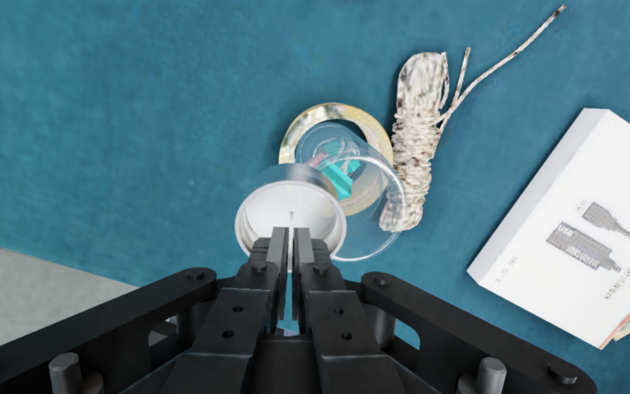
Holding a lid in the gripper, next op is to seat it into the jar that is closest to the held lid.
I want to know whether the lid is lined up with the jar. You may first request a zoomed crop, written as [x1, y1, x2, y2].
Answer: [140, 10, 470, 340]
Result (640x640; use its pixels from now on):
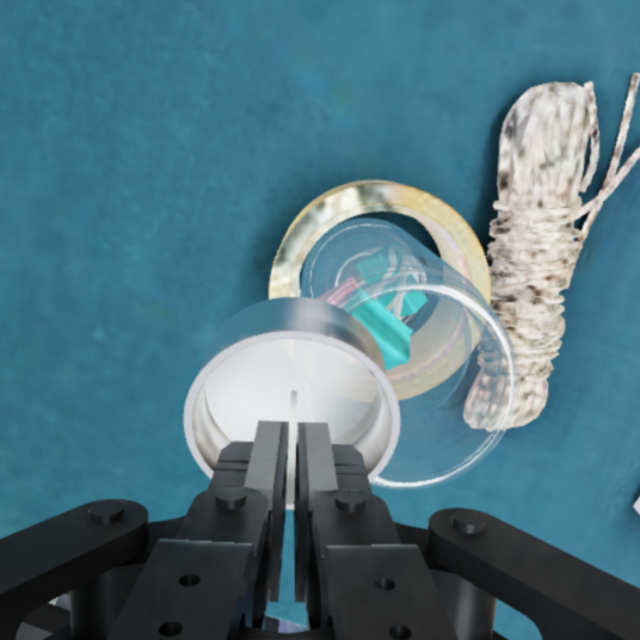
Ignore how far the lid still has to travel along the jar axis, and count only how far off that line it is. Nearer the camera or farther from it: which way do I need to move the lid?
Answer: Farther from it.
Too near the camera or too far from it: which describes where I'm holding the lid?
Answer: Too near the camera.
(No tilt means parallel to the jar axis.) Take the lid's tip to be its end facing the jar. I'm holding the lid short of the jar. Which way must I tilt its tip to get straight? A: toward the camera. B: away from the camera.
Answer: B
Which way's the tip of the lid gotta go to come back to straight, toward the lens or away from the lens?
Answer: Away
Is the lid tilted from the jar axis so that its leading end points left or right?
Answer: Right
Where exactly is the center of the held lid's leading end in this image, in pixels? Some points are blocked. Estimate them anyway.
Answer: x=294, y=379
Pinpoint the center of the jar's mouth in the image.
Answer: x=409, y=389
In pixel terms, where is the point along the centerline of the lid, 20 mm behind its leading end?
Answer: x=292, y=423
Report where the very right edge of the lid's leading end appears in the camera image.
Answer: x=384, y=365
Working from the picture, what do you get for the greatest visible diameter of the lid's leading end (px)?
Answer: 182
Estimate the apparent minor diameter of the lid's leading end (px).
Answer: 155
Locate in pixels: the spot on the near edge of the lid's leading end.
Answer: x=276, y=297
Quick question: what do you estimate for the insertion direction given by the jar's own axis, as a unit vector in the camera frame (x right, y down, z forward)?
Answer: [-0.03, -0.27, 0.96]
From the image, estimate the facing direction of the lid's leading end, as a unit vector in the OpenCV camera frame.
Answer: [-0.04, -0.50, 0.86]
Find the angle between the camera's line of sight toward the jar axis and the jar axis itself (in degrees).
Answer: 20
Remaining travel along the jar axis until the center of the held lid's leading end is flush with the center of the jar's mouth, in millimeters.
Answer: 8.2 mm
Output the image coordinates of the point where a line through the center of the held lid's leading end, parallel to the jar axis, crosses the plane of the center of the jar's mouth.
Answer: x=295, y=370
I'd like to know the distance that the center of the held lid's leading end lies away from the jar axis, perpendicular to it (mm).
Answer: 31.8
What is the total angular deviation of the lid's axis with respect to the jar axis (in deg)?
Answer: 14
